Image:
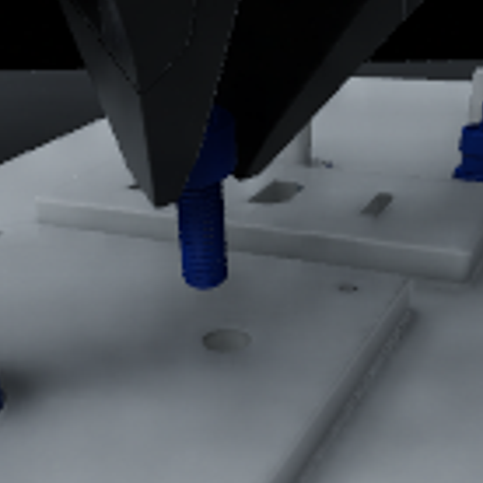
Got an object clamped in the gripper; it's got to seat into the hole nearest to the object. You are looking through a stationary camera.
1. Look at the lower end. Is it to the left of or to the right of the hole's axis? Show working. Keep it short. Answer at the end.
Lower end at [205, 276], hole at [226, 339]
Gap along the axis ≈ 10.0 mm
Pushed straight in, it lands at [207, 327]
Its miss has a component of 19.2 px to the left
Scale that way ≈ 5.43 px/mm
Offset = 19.2 / 5.43 = 3.5 mm
Answer: left
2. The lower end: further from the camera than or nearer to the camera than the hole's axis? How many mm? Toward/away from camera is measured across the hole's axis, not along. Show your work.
Lower end at [205, 276], hole at [226, 339]
Gap along the axis ≈ 10.0 mm
Pushed straight in, it lands at [207, 327]
Its miss has a component of 13.1 px further from the camera
Scale that way ≈ 2.5 px/mm
Offset = 13.1 / 2.5 = 5.2 mm
Answer: further, 5.2 mm
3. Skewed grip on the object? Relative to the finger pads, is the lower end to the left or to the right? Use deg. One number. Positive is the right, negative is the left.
0
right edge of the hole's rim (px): [251, 338]
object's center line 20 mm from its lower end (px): [197, 170]
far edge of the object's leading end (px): [204, 264]
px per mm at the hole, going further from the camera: 2.6
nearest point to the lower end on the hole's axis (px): [225, 287]
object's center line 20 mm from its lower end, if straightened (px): [200, 162]
